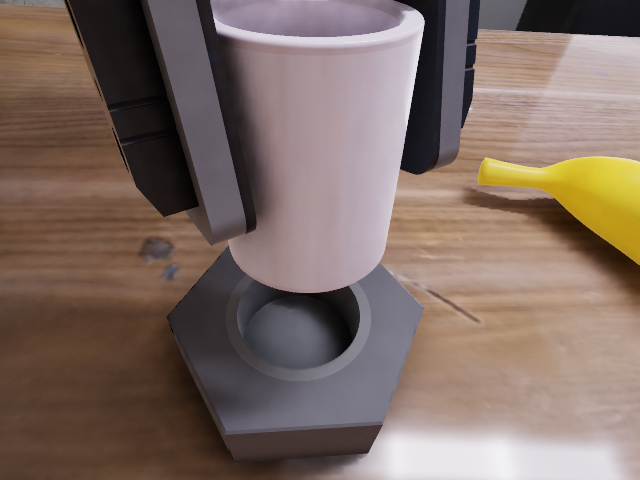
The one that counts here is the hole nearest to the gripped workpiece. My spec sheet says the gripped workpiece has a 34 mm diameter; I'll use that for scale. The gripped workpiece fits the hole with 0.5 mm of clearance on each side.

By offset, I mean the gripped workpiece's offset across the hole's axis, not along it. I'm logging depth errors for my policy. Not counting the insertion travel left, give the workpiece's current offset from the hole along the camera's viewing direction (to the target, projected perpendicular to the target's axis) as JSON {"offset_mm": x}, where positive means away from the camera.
{"offset_mm": -3.0}
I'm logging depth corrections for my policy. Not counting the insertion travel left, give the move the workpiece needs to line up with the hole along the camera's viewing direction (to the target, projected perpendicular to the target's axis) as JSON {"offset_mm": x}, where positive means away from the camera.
{"offset_mm": 3.0}
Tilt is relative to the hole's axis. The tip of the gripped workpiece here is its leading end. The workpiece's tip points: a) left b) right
b
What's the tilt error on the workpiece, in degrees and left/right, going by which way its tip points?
2° right
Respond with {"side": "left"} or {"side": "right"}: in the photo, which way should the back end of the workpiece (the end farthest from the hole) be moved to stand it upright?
{"side": "right"}
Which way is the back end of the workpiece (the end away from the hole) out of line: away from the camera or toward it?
Away from the camera
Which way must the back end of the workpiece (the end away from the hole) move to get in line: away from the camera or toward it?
Toward it
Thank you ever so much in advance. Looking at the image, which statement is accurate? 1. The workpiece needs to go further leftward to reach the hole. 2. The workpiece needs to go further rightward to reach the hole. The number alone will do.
1
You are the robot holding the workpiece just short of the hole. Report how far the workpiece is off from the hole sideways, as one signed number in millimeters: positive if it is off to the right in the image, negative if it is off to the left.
+1.2 mm
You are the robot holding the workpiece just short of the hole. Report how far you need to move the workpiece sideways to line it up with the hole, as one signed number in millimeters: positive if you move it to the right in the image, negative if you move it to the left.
-1.2 mm
